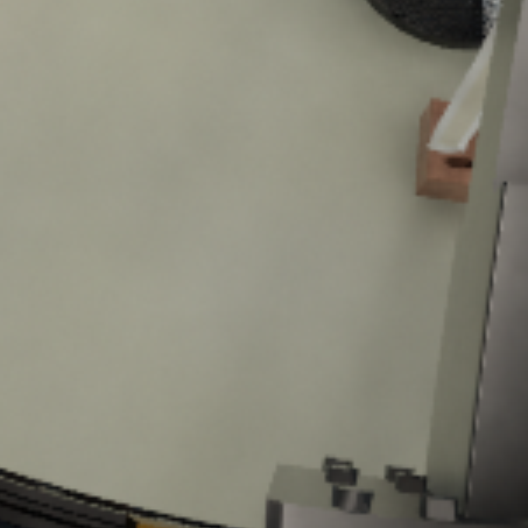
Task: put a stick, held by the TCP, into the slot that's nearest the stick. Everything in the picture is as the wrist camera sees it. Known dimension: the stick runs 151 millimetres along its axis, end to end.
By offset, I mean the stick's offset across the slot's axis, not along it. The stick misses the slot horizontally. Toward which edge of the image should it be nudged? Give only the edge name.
right
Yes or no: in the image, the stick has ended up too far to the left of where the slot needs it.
Yes
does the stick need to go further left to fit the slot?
no
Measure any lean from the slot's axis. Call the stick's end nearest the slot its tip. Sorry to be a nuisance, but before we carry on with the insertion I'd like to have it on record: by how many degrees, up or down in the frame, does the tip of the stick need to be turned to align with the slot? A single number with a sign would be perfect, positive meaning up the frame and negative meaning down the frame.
-6°
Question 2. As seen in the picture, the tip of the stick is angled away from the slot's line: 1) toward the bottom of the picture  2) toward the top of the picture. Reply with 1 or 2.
2
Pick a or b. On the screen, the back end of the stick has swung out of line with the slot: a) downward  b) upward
a
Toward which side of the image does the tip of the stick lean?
Right
